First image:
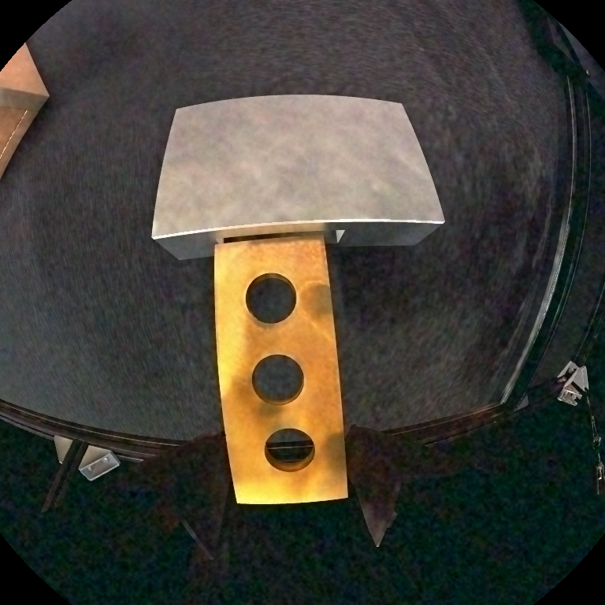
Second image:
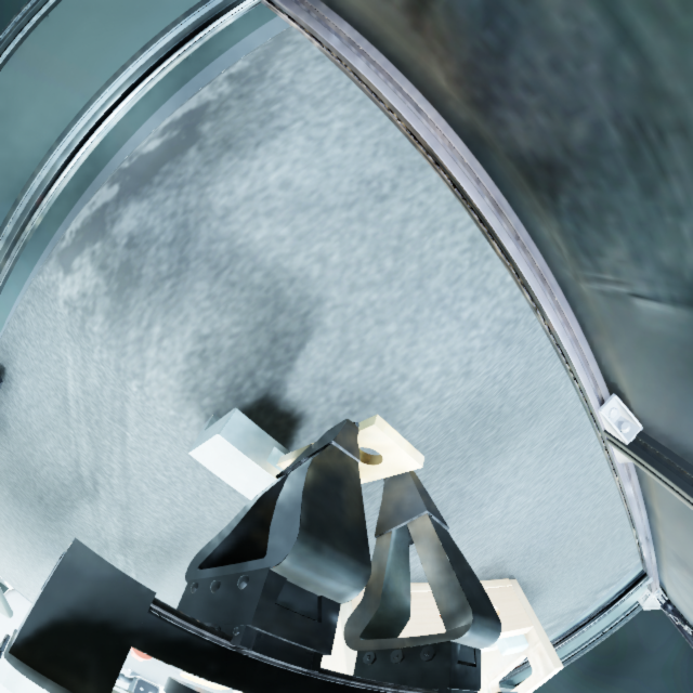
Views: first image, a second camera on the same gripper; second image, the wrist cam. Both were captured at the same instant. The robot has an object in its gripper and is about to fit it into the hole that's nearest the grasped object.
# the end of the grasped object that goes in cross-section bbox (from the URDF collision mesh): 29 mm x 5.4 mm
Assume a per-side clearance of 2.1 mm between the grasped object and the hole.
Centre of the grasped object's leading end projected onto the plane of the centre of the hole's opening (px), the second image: (298, 475)
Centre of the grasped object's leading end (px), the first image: (269, 241)
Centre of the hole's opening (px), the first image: (280, 239)
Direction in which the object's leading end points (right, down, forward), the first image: [-0.08, -0.99, 0.14]

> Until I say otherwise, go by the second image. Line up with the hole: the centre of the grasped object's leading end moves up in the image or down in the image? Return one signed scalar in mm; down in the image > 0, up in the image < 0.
-2.5

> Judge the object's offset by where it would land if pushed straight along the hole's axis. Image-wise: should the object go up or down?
Up

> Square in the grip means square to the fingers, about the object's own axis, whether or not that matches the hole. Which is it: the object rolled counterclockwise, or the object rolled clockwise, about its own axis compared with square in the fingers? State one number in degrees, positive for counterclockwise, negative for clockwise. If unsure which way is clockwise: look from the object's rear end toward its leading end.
+1.2
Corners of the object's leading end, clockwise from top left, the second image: (280, 456), (320, 485), (317, 493), (276, 464)
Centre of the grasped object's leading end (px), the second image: (299, 475)
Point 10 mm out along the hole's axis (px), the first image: (283, 276)
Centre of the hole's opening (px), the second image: (294, 472)
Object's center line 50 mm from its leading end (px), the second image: (364, 454)
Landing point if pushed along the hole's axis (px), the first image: (269, 240)

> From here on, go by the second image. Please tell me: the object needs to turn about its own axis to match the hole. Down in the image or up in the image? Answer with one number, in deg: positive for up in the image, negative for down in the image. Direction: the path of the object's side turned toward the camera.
+1.0
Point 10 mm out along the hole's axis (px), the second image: (305, 468)
